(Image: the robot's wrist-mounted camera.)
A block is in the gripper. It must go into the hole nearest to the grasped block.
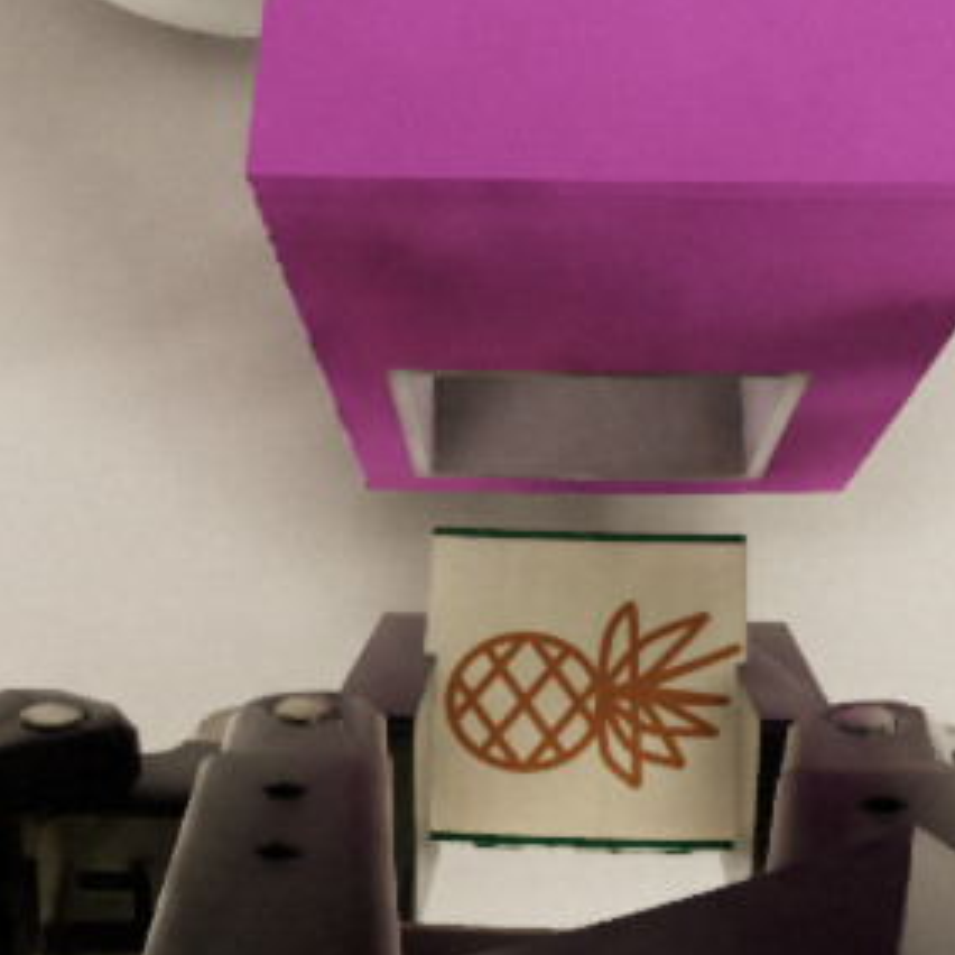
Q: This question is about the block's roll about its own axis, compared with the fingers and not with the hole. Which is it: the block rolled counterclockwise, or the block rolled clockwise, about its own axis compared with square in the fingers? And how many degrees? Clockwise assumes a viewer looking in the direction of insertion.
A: 1° counterclockwise

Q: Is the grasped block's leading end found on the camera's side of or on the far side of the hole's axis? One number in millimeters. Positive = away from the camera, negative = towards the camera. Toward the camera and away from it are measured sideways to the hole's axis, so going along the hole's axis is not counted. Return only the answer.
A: 12.2

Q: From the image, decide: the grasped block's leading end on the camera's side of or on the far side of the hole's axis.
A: Far side

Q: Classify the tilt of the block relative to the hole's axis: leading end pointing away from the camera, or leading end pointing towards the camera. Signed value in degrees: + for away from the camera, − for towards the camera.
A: 0

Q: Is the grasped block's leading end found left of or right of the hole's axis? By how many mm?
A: 0.2 mm left

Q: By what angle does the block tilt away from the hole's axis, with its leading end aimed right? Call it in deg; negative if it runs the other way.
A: 2

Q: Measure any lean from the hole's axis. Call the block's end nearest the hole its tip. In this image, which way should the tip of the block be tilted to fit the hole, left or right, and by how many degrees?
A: Left, 2 degrees

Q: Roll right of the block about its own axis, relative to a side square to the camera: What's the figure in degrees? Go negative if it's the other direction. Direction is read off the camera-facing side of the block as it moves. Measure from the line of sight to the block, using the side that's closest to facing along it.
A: -1

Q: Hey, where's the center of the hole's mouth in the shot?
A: (593, 431)

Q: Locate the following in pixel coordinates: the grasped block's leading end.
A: (591, 562)

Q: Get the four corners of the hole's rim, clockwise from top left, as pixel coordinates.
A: (405, 374), (792, 378), (745, 475), (429, 473)

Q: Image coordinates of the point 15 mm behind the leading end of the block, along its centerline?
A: (585, 707)

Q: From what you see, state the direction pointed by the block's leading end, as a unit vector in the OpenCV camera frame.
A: [0.04, -0.88, 0.48]

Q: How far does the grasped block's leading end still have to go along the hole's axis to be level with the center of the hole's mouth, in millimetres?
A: 10.4 mm

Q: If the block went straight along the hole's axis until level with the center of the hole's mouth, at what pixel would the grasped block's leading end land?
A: (591, 464)
